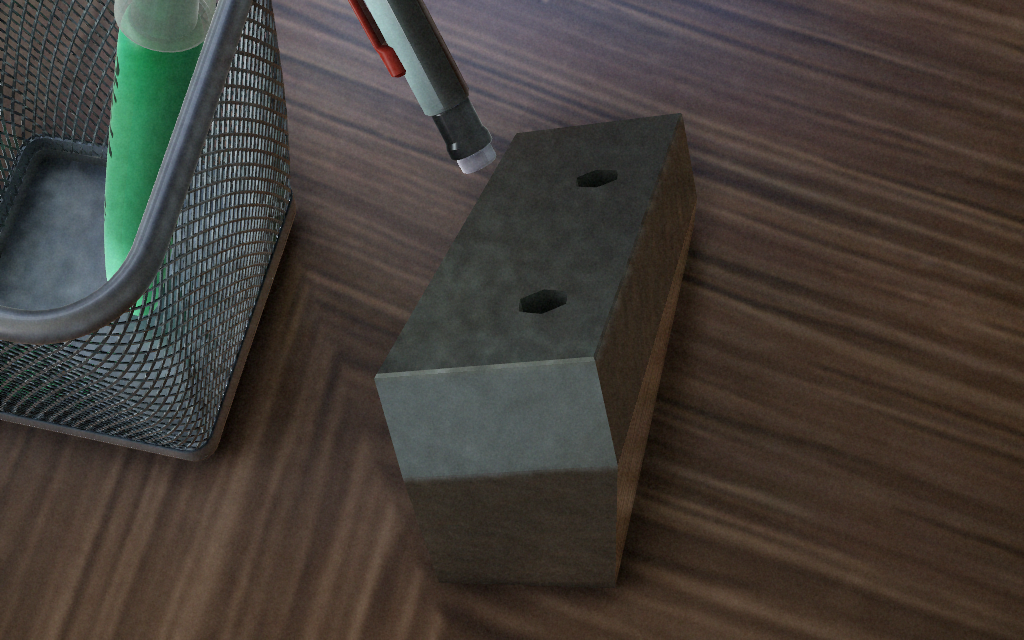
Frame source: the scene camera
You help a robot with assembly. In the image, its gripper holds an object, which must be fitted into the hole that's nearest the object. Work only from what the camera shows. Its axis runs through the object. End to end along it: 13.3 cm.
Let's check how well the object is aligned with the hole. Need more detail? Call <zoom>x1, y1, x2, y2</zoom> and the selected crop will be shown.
<zoom>230, 0, 600, 370</zoom>
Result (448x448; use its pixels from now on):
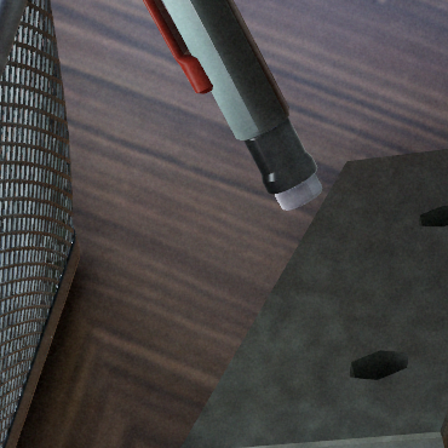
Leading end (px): (303, 200)
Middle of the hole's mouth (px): (378, 364)
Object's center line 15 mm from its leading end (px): (253, 105)
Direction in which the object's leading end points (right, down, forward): [0.45, 0.84, 0.29]
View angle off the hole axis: 65°
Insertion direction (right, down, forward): [0.21, 0.88, 0.43]
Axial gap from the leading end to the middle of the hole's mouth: 26 mm
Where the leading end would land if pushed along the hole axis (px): (343, 366)
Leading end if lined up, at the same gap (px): (340, 198)
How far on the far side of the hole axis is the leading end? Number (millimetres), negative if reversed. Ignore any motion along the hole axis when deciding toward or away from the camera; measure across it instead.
2
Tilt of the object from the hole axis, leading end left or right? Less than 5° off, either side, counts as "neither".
Right
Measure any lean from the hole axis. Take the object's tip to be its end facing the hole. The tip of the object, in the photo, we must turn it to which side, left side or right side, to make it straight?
left
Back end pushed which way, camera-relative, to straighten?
Toward the camera.
